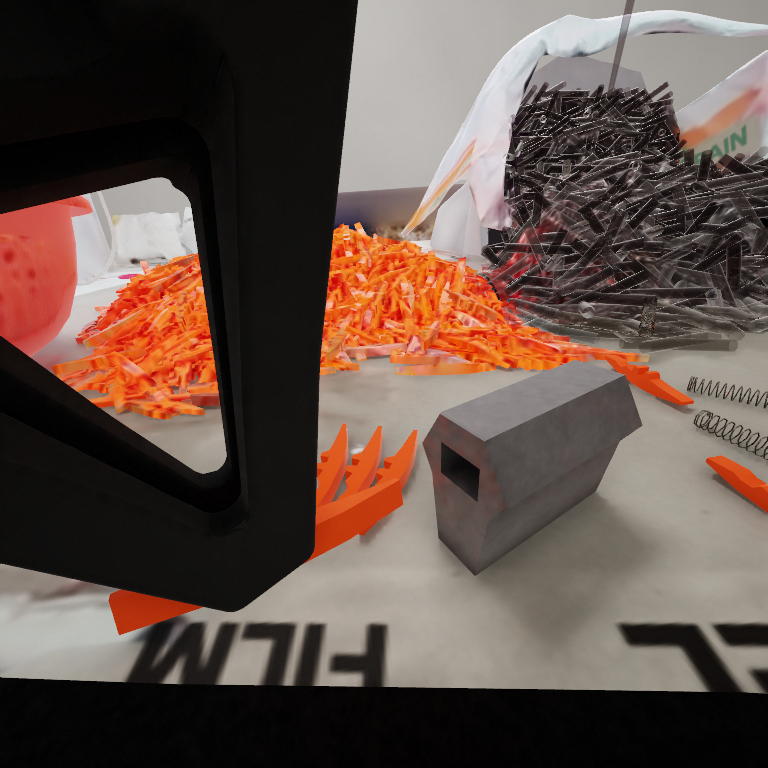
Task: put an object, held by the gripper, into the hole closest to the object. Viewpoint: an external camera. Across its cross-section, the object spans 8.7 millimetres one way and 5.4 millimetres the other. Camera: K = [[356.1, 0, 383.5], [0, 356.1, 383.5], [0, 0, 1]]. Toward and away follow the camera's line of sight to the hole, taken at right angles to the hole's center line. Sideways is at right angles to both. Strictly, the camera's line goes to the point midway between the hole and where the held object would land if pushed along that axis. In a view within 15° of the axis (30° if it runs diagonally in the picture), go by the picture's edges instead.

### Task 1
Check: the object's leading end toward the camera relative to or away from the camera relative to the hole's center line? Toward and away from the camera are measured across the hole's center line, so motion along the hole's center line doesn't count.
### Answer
Toward
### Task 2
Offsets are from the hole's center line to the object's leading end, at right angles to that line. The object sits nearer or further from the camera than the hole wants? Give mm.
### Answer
Nearer, 1.3 mm.
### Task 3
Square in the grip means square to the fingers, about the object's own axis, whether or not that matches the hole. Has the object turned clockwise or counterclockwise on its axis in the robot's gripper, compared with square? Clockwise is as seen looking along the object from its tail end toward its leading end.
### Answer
Counterclockwise
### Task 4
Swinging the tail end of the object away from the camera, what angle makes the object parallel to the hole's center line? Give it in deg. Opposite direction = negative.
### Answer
+3
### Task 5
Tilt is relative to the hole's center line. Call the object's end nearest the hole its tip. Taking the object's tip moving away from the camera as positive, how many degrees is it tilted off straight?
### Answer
3°
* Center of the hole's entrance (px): (458, 471)
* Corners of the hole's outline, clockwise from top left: (441, 441), (479, 469), (477, 502), (440, 472)
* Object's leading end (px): (400, 491)
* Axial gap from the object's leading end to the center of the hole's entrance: 15.7 mm
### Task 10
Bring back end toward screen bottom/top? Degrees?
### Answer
Toward screen bottom, 3°
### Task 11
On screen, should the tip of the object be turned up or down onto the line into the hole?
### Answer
up
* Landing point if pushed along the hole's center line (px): (458, 463)
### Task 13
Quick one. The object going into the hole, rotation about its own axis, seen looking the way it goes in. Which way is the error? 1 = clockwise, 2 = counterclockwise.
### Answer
2
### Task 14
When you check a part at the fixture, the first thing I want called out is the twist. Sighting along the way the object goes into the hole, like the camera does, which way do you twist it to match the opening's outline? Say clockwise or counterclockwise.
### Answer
clockwise
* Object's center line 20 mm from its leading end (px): (306, 530)
